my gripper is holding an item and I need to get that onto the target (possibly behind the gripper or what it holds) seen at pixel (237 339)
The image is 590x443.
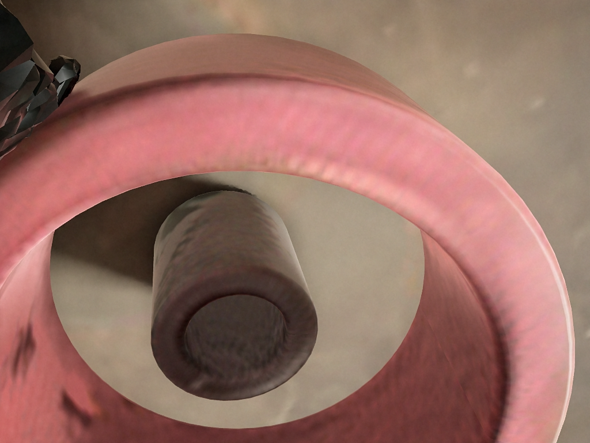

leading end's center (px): (242, 282)
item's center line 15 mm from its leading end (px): (242, 343)
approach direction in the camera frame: [-0.18, -0.46, 0.87]
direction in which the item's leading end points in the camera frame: [-0.08, -0.40, 0.91]
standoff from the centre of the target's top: 4.9 mm
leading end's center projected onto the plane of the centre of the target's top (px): (238, 264)
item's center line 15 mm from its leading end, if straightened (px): (255, 349)
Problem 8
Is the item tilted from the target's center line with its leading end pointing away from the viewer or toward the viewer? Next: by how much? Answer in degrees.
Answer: away, 5 deg
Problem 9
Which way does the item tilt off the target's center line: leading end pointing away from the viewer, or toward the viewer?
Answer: away
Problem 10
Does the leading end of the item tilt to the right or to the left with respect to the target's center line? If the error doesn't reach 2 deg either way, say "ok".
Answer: right
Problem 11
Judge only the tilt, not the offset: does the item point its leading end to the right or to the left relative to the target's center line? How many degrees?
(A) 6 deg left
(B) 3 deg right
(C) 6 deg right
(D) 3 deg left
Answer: C
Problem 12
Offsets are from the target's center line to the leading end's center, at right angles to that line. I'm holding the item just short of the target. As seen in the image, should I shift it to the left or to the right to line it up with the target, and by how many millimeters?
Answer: To the left, 2.3 mm
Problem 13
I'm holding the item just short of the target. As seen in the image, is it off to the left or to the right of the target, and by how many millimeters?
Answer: To the right, 2.3 mm
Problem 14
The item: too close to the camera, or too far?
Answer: Too close
